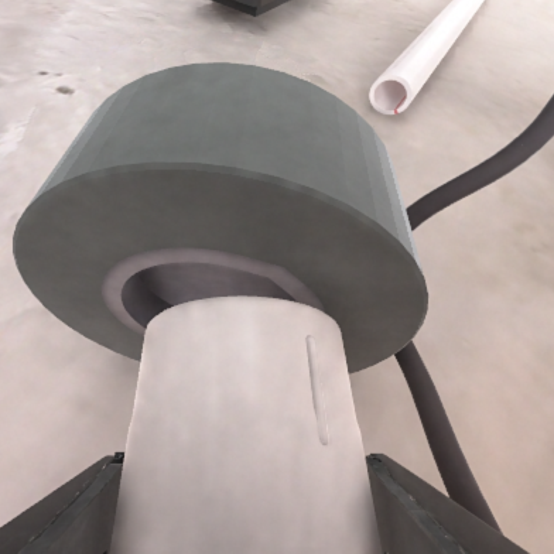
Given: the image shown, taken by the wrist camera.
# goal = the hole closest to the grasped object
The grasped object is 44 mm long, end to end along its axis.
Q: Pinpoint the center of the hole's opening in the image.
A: [211, 316]
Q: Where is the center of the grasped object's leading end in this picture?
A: [242, 334]
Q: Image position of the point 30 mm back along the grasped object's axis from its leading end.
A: [243, 511]
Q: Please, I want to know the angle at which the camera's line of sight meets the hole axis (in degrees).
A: 64°
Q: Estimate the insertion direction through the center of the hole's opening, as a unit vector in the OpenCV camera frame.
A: [0.14, -0.73, 0.67]
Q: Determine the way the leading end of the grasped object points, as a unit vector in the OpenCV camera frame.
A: [0.02, -0.80, 0.61]
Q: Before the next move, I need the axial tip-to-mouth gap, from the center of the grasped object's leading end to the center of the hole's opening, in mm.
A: 4.9 mm
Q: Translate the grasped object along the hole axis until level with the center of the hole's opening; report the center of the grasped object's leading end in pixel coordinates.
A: [244, 313]
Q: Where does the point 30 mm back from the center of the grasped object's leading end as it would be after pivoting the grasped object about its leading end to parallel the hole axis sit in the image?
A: [222, 509]
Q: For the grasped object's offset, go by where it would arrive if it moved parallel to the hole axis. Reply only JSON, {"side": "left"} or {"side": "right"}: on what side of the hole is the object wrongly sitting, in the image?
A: {"side": "right"}
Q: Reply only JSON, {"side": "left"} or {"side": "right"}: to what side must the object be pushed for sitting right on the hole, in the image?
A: {"side": "left"}
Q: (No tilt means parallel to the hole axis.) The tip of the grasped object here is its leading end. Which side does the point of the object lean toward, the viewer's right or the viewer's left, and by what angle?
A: The viewer's left, 7°
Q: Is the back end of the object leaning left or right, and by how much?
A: Right, 7°
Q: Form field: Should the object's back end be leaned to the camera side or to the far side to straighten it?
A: The back end should be leaned 5° to the camera side.
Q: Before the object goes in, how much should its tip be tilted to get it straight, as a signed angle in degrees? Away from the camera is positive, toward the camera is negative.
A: +5°
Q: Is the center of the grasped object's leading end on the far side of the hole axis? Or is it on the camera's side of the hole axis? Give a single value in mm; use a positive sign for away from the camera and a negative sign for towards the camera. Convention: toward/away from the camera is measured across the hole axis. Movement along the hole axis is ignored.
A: -3.6
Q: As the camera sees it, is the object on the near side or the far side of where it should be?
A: the near side
